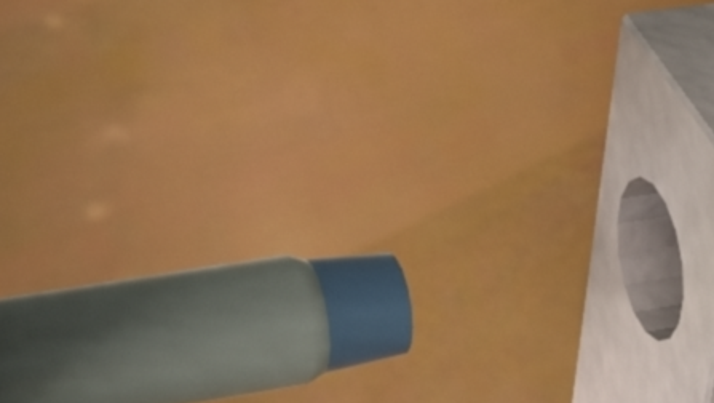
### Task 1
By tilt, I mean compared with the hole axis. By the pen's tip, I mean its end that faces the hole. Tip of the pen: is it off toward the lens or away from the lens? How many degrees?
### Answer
Away from the lens, 2°
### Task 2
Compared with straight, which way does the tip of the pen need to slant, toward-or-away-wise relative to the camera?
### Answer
Toward the camera
